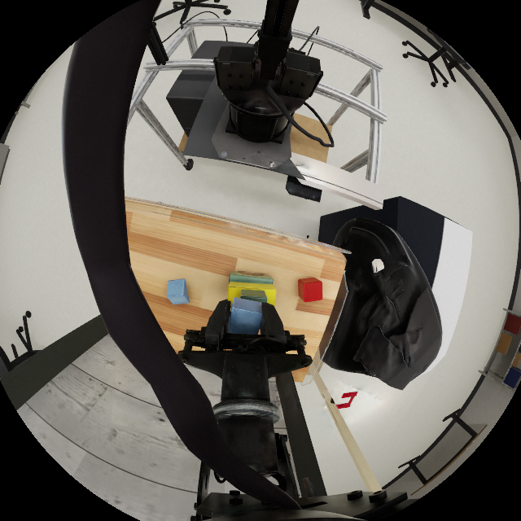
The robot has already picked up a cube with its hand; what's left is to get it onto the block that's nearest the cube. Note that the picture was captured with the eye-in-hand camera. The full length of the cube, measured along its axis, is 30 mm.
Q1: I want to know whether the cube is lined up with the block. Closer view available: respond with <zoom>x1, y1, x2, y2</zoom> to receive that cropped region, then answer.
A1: <zoom>190, 250, 290, 350</zoom>
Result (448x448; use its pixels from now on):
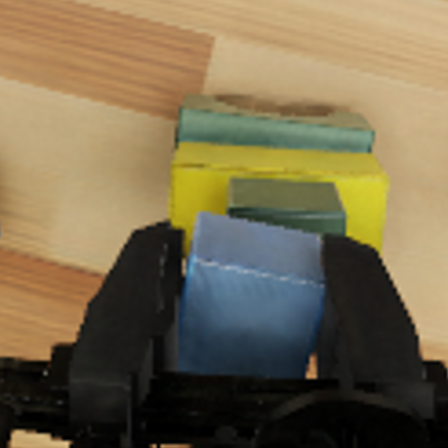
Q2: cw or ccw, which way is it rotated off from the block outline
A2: cw
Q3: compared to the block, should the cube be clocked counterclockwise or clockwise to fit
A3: counterclockwise
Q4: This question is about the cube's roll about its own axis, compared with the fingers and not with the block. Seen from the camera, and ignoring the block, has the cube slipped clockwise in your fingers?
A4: Yes
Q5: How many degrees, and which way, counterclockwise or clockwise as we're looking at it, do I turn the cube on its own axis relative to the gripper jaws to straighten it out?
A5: 9 degrees counterclockwise
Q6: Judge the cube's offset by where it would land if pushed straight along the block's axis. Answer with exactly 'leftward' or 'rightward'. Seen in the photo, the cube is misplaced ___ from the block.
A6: leftward
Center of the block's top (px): x=283, y=267
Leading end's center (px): x=246, y=277
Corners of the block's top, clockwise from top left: x=226, y=206, x=349, y=213, x=338, y=325, x=220, y=319
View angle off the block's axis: 21 deg
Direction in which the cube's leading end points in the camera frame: [-0.08, -0.13, 0.99]
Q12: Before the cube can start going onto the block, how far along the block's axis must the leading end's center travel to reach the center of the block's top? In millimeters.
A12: Unclear from this far: probably 2 to 25 mm. A closer look would settle it.
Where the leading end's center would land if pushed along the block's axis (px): x=246, y=268
